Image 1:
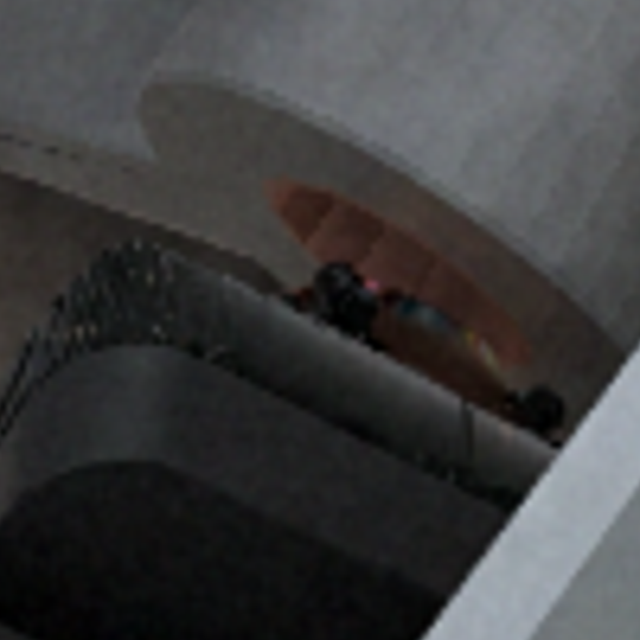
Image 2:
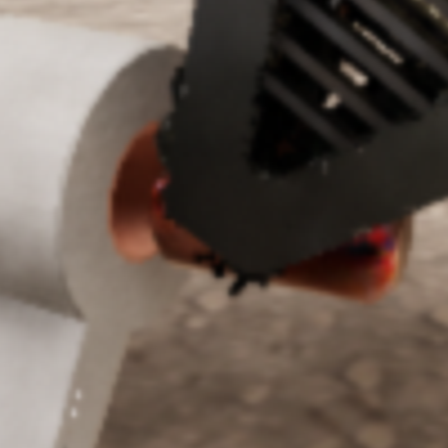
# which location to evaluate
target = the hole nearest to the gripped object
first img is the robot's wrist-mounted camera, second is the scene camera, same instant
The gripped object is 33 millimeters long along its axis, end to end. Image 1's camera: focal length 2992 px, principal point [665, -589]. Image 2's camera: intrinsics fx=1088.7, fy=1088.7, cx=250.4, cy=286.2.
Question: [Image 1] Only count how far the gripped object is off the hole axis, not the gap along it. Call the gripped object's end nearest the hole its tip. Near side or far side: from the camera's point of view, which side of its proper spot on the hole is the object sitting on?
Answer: Far side

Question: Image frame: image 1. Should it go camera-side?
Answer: Yes.

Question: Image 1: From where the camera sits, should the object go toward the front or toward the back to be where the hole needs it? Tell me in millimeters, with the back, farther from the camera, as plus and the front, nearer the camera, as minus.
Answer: -3.0 mm

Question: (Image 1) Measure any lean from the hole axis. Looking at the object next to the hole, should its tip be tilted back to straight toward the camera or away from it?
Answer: Its tip should be tilted back away from the camera.

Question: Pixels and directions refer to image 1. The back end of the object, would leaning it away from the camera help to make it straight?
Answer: No

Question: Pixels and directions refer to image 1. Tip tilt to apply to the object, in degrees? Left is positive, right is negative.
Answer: -8.1°

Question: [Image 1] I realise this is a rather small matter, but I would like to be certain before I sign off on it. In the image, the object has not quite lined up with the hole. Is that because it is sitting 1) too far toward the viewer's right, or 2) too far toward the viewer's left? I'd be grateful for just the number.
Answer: 1

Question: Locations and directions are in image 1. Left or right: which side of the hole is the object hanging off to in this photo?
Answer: right

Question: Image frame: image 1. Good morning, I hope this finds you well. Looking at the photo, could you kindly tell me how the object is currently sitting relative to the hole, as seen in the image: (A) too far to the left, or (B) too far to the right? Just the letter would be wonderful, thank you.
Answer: B
